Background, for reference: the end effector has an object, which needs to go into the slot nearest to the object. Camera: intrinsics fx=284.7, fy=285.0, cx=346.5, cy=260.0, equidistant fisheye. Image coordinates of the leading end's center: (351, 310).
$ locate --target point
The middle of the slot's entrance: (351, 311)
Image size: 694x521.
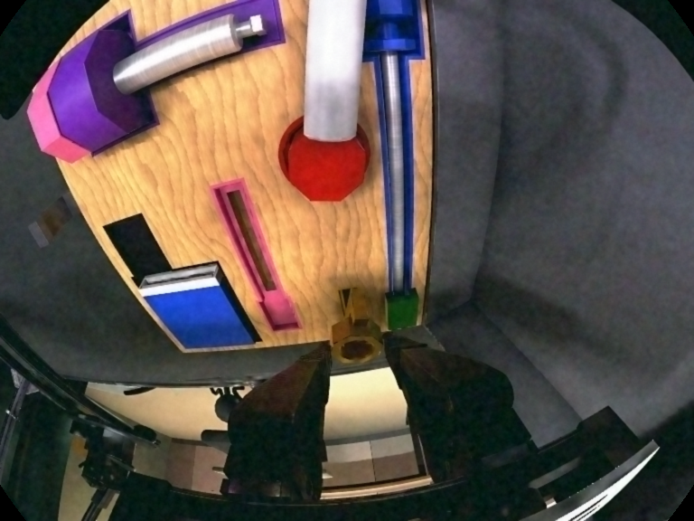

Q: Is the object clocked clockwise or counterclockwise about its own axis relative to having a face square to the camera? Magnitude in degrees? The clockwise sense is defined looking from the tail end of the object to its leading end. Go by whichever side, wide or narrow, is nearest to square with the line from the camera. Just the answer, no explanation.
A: 13° clockwise
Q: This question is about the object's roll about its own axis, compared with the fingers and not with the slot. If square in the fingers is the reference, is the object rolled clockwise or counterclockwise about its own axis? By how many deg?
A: 12° clockwise
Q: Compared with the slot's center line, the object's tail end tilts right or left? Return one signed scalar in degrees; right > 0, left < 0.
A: -1
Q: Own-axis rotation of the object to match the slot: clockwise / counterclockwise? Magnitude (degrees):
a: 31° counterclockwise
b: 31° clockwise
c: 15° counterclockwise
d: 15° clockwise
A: c
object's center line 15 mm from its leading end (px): (354, 330)
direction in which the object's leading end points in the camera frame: [-0.08, -0.63, 0.78]
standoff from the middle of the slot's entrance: 1.0 mm
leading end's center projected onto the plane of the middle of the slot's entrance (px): (351, 308)
